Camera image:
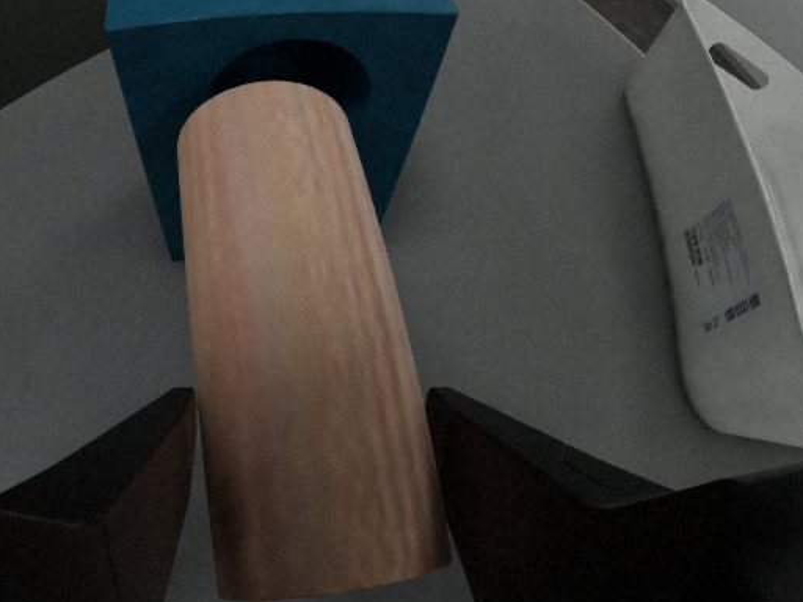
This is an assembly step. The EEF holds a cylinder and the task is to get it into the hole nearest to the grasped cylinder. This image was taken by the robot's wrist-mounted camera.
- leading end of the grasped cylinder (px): (264, 144)
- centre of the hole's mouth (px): (289, 101)
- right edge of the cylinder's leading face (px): (348, 129)
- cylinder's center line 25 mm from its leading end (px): (279, 225)
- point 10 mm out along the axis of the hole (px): (295, 128)
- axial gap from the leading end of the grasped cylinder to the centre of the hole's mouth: 15.7 mm
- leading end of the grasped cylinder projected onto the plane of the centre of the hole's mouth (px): (257, 99)
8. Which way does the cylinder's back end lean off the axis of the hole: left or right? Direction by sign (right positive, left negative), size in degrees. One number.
+1
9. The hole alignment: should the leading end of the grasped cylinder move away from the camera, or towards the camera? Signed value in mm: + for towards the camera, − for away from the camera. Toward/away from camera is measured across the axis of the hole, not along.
-2.8
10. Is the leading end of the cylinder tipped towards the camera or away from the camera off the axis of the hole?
away
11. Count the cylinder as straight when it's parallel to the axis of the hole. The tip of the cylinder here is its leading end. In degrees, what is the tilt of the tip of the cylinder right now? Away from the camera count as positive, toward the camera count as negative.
+3°
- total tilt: 3 degrees
